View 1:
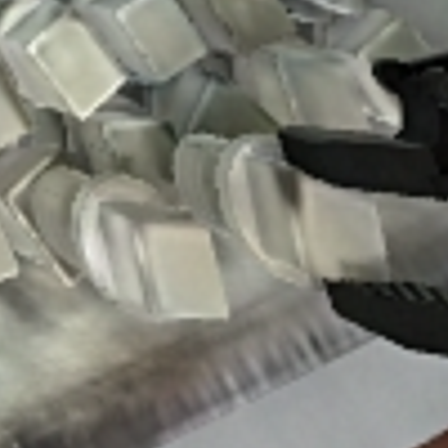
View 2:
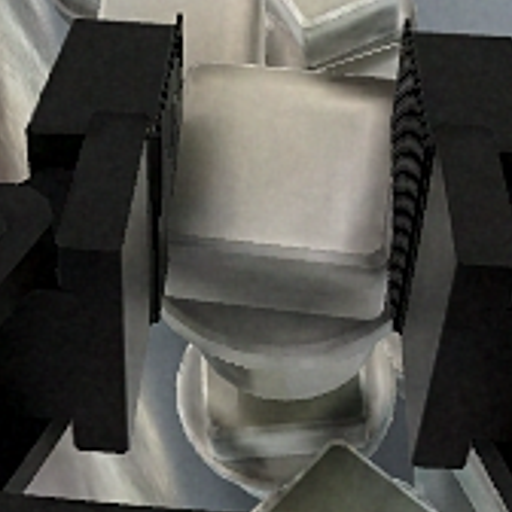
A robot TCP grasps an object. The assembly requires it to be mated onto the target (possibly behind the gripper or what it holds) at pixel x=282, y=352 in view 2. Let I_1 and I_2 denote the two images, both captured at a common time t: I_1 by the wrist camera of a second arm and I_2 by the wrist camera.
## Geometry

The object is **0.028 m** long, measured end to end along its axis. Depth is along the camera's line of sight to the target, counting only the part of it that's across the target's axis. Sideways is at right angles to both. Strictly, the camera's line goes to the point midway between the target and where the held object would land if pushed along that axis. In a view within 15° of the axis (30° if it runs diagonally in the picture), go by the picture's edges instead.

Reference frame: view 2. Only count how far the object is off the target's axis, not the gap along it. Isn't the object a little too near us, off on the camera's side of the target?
Yes

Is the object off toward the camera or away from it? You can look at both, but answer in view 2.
toward

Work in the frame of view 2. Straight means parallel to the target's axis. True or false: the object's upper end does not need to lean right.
true

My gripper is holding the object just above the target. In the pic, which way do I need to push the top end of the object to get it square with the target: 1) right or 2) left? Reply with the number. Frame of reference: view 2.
2

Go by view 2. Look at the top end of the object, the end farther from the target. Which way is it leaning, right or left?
Right

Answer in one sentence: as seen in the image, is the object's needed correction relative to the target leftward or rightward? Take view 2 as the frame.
Its needed correction is leftward.

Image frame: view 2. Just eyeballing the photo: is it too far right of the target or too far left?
It's too far right.

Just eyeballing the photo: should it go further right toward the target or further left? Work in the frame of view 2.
It should go further left.
